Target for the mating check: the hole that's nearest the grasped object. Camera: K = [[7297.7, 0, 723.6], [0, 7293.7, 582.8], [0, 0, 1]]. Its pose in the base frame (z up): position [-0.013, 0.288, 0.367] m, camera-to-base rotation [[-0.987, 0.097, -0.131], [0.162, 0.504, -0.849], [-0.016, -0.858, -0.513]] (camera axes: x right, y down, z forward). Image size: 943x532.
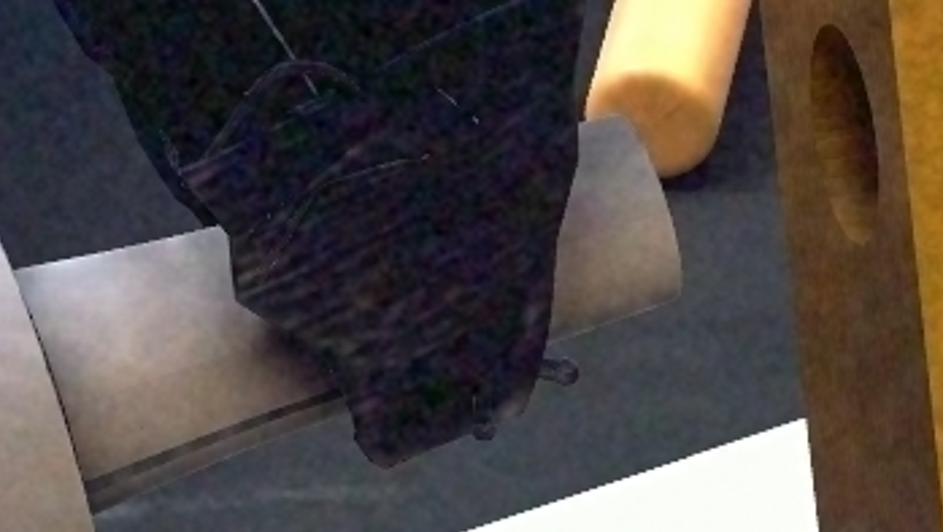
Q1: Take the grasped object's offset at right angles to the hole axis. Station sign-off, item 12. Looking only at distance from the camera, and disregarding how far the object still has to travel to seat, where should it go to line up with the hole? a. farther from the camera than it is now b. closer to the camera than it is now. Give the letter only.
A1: a

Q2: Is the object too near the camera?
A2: Yes

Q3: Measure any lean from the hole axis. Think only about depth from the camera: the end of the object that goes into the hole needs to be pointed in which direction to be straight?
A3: Away from the camera

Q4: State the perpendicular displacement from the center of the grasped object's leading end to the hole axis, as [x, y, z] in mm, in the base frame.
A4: [0.4, -2.6, 1.8]

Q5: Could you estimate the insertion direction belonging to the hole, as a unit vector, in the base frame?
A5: [-0.99, -0.14, 0.00]

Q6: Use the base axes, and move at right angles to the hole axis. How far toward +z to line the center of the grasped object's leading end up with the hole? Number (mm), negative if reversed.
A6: +2

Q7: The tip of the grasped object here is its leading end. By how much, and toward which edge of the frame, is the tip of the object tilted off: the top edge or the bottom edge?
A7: 8° toward the top edge

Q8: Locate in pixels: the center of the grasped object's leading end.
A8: [648, 205]

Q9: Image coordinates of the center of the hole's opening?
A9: [844, 134]

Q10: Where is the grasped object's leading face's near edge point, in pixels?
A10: [668, 203]

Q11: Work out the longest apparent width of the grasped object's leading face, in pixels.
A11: 197

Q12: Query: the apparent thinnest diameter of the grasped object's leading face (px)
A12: 38

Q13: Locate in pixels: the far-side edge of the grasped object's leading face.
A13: [629, 207]

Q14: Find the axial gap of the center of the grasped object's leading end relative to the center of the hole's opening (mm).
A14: 15

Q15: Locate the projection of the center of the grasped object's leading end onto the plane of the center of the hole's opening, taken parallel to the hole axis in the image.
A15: [856, 172]

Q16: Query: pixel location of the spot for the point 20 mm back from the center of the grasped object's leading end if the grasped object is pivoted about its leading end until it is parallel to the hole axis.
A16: [374, 249]

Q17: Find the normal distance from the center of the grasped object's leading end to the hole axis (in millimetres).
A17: 3
